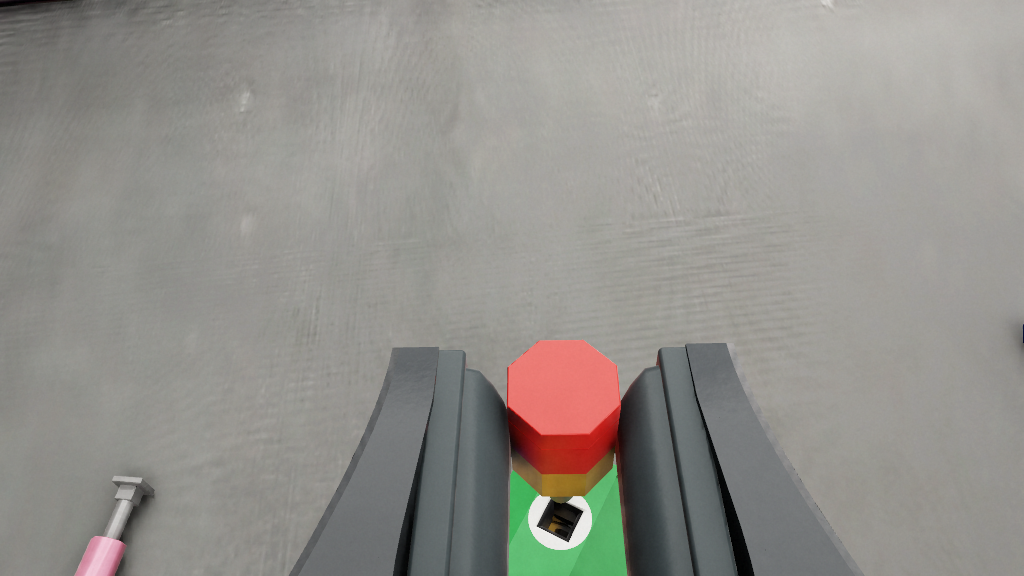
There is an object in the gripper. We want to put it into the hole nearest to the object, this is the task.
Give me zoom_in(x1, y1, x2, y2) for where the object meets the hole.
zoom_in(440, 316, 700, 576)
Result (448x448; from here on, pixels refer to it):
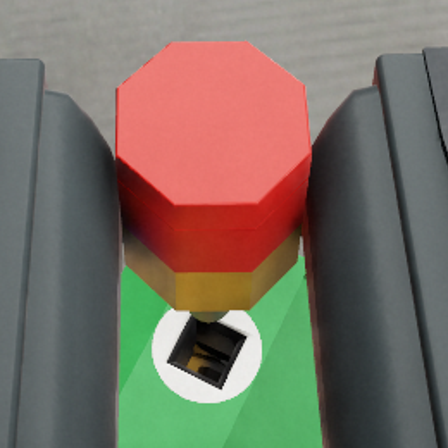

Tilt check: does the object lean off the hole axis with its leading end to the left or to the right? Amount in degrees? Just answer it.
left, 1 degree

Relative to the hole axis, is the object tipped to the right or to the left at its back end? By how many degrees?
right, 1 degree

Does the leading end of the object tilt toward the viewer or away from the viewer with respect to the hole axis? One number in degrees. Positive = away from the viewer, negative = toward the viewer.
-1

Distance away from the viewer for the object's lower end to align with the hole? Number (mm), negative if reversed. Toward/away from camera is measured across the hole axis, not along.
+3.5

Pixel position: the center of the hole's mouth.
(207, 348)

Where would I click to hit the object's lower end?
(208, 307)

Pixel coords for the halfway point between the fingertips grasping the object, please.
(208, 130)

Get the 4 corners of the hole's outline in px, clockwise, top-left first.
(194, 312), (244, 336), (219, 385), (169, 360)

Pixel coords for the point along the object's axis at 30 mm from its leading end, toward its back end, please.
(211, 161)

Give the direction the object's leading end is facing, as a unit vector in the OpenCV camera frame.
[0.04, 0.63, 0.77]

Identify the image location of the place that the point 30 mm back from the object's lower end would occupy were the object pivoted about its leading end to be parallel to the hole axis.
(206, 166)

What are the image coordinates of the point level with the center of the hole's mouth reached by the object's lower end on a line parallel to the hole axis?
(209, 377)

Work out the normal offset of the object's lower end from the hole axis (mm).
3.6 mm
